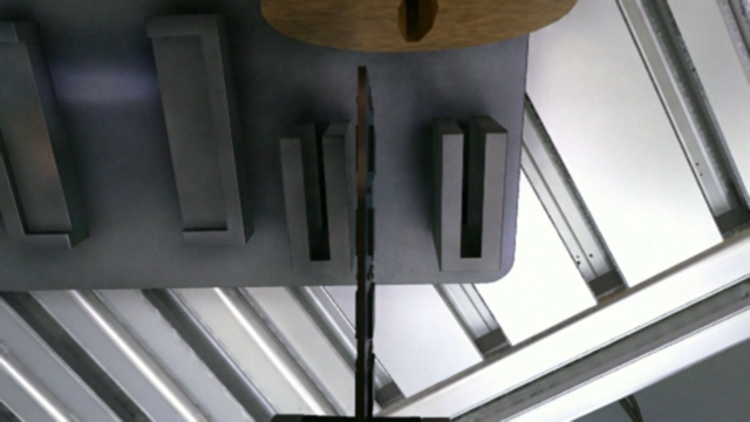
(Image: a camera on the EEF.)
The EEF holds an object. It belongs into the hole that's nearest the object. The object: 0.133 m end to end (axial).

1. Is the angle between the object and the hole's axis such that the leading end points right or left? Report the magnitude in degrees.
right, 1 degree
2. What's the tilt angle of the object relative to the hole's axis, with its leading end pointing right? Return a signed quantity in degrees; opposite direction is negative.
1
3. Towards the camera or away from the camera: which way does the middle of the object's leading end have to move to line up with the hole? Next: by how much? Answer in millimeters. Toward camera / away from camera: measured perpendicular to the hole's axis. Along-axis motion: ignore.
towards, 5.5 mm
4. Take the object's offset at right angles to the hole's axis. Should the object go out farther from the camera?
No
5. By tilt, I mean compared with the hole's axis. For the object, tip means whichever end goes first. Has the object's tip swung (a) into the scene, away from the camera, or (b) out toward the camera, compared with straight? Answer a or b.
a
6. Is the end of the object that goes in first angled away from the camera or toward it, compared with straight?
away
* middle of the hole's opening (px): (416, 19)
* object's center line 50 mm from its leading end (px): (365, 349)
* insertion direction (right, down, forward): [-0.02, -1.00, -0.10]
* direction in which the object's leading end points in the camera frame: [0.01, -1.00, -0.03]
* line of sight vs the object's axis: 78 degrees
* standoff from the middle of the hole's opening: 10.7 mm
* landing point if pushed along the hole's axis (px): (365, 29)
